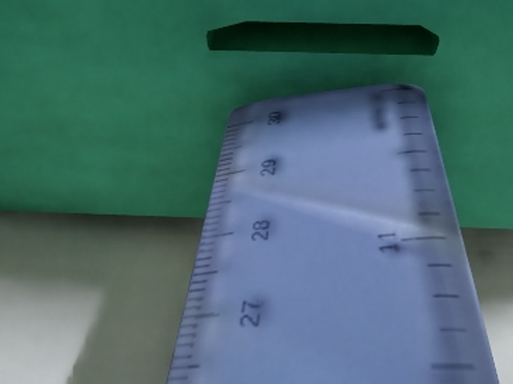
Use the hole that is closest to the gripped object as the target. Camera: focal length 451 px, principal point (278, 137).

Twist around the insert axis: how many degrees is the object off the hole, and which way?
14°, counterclockwise
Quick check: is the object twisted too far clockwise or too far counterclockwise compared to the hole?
counterclockwise
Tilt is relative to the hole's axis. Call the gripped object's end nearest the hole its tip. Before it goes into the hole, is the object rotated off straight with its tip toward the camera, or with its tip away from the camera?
It's rotated with its tip away from the camera.
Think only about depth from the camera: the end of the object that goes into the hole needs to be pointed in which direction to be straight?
Toward the camera
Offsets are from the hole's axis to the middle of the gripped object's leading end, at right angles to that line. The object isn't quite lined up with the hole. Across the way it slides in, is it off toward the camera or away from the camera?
away
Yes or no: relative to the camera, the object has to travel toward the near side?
Yes
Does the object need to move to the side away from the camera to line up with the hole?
No
